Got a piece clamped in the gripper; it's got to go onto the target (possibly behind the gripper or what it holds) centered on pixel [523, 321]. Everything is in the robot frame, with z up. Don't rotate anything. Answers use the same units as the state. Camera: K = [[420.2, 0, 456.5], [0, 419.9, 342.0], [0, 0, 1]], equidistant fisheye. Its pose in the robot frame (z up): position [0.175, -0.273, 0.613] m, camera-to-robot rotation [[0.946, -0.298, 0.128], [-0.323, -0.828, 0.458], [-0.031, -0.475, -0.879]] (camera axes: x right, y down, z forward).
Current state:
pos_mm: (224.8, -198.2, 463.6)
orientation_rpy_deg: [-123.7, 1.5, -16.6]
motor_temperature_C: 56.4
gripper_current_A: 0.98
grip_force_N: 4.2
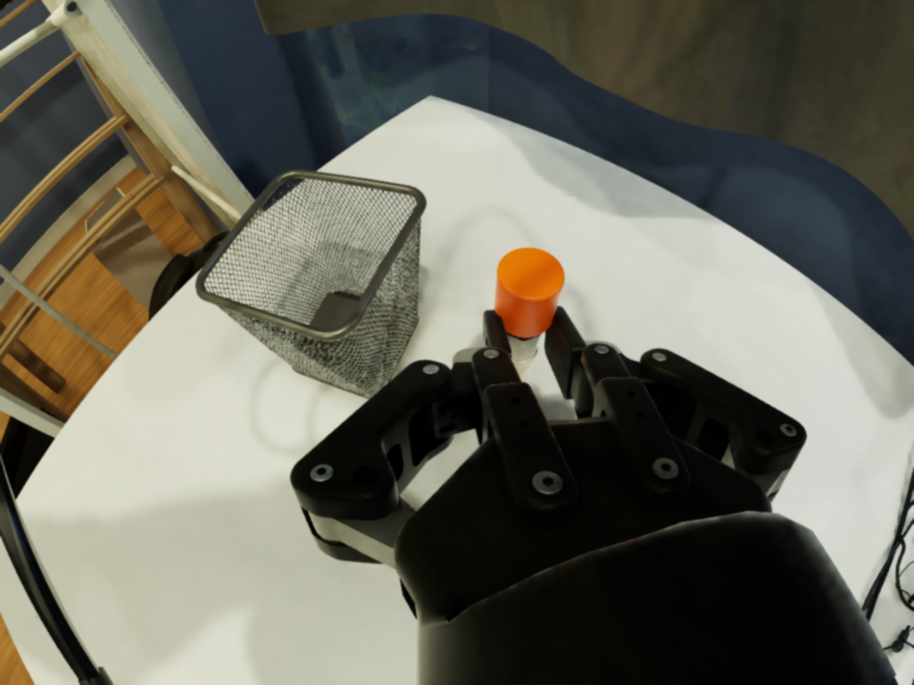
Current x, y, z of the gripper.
(224.8, -198.2, 463.6)
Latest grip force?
4.2 N
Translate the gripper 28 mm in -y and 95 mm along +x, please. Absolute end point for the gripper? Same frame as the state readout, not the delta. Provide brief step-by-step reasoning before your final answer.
Now at (224.8, -198.2, 463.6)
Move by (95.0, -28.0, 0.0)
x: 224.8 + 95.0 = 319.8
y: -198.2 - 28.0 = -226.2
z: 463.6 + 0.0 = 463.6
Answer: (319.8, -226.2, 463.6)
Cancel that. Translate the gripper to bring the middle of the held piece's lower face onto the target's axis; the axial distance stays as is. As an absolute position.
(226.1, -197.0, 463.6)
